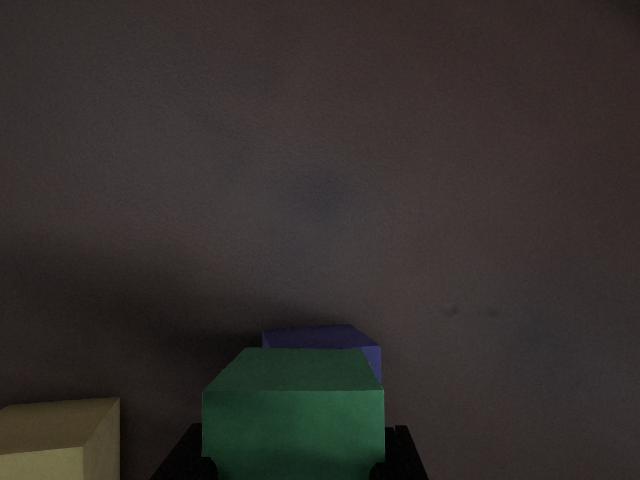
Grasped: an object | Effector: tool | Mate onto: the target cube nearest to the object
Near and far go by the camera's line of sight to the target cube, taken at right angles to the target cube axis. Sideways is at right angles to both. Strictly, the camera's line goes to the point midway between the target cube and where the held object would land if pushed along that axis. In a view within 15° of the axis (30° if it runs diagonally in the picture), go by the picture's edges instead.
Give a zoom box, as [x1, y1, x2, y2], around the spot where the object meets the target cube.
[110, 150, 440, 480]
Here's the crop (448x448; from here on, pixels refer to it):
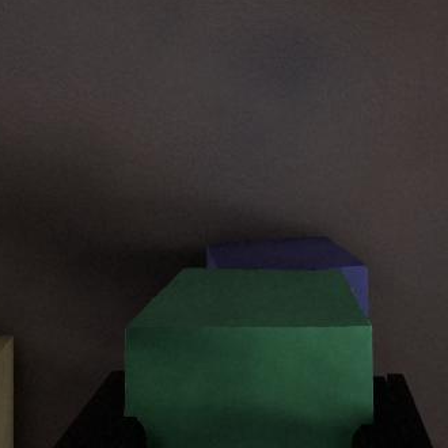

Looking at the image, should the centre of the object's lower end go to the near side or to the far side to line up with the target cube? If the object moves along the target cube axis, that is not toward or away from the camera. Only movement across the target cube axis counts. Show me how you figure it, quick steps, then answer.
Leading end at [262, 351], target cube at [296, 347]
Gap along the axis ≈ 13.5 mm
Pushed straight on, it lands at [256, 337]
Its miss has a component of 30.4 px to the near side
Scale that way ≈ 2.53 px/mm
Offset = 30.4 / 2.53 = 12.0 mm
=> far side

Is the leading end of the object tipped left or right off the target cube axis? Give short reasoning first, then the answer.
Leading end at [262, 351]
50 mm back along its center line: [252, 427]
If it were straight, that would be at [297, 430]
The difference has a component of 39.1 px left
At about 4.01 px/mm, that's 39.1 / 4.01 = 9.8 mm
Its tail end leans asin(9.8 / 50) = 11° that way, so its leading end points right
=> right

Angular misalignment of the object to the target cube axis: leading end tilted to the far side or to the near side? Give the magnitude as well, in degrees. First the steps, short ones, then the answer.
Leading end at [262, 351]
50 mm back along its center line: [252, 427]
If it were straight, that would be at [297, 430]
The difference has a component of 23.9 px to the near side
At about 3.65 px/mm, that's 23.9 / 3.65 = 6.5 mm
Its tail end leans asin(6.5 / 50) = 7° that way, so its leading end points to the far side
=> 7° to the far side
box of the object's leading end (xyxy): [181, 267, 344, 437]
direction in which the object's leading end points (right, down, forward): [0.01, 0.04, 1.00]
